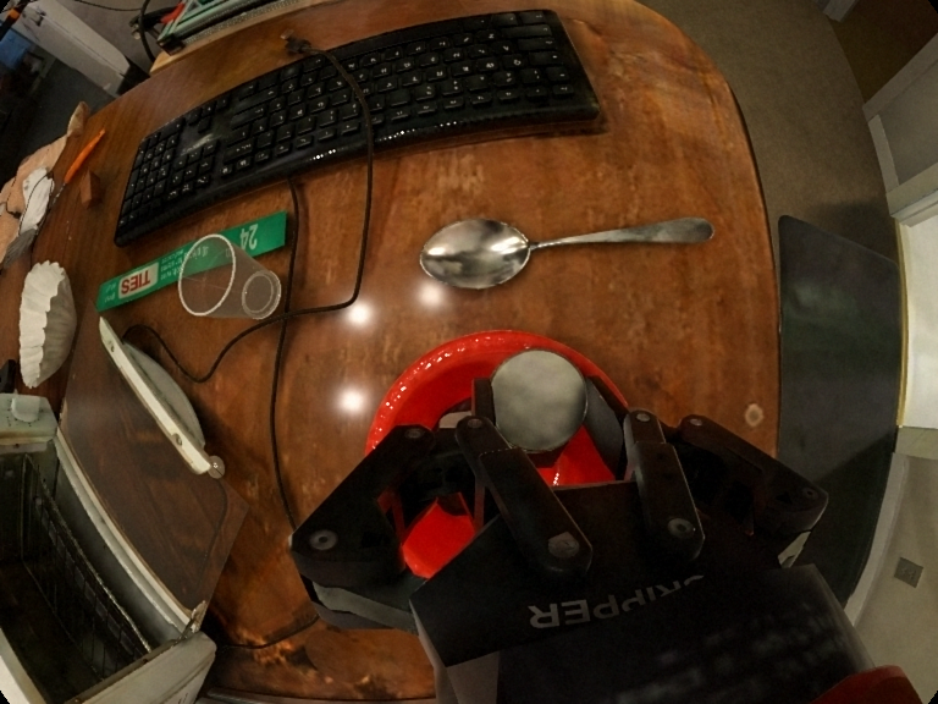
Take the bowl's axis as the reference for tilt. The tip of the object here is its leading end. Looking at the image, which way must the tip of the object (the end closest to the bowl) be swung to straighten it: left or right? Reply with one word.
right
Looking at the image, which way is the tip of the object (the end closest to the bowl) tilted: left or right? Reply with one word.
left
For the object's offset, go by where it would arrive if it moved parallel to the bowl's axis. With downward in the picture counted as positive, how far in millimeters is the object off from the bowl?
-39.7 mm
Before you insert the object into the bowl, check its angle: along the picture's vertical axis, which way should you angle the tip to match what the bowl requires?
Up
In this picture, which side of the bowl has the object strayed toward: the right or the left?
It has strayed toward the right.
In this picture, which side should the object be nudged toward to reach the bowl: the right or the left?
It should be nudged toward the left.
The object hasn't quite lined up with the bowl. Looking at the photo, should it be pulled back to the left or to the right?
It should be pulled back to the left.
